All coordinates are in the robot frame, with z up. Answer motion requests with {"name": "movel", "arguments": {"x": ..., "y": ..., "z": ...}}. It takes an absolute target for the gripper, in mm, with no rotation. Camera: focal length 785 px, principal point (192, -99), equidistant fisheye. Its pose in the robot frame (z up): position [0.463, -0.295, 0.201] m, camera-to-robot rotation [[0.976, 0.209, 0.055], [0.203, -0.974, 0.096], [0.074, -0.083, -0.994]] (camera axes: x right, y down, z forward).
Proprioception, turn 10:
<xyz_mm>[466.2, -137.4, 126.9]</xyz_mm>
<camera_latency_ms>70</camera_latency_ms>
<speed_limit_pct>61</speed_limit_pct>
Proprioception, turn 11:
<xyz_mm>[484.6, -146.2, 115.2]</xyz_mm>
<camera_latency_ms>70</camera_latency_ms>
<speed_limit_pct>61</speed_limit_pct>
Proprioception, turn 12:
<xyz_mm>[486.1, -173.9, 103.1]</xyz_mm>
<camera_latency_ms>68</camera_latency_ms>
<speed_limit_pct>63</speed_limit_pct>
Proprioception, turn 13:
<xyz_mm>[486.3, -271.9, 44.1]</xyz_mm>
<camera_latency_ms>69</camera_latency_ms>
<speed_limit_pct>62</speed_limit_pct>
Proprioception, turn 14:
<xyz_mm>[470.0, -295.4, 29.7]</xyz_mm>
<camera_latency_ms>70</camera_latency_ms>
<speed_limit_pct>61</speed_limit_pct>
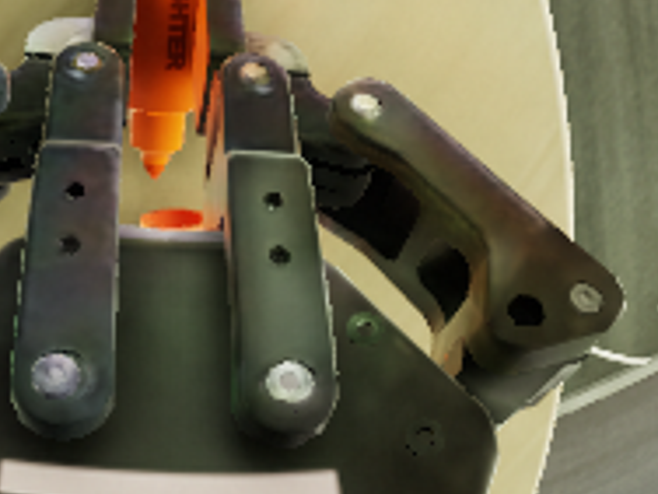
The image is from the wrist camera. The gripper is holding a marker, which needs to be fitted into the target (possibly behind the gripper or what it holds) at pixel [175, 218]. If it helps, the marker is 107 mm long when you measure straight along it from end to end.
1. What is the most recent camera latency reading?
70 ms

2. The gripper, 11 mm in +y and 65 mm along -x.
{"name": "movel", "arguments": {"x": 405.0, "y": -284.4, "z": 29.7}}
